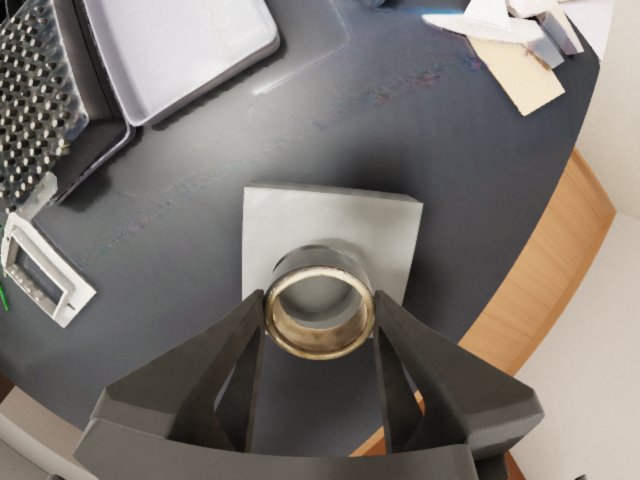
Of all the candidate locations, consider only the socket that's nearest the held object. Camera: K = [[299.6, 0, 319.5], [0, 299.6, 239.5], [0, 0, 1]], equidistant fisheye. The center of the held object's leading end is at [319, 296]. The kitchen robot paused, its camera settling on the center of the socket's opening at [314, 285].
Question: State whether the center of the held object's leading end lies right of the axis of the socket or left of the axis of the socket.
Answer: right
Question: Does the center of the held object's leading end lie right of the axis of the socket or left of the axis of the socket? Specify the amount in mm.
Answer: 2 mm right
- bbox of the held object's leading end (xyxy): [268, 248, 370, 336]
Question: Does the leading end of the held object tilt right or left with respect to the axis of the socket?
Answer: right
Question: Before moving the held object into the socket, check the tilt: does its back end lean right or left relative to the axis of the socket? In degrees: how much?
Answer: 4.7° left
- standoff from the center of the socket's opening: 29 mm
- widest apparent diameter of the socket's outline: 87 px
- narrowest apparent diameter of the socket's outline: 77 px
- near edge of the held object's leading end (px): [312, 247]
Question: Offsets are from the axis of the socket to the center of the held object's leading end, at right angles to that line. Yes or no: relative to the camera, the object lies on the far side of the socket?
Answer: No
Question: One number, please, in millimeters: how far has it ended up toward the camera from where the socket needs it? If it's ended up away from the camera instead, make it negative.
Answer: +10 mm
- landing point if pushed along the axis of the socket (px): [315, 269]
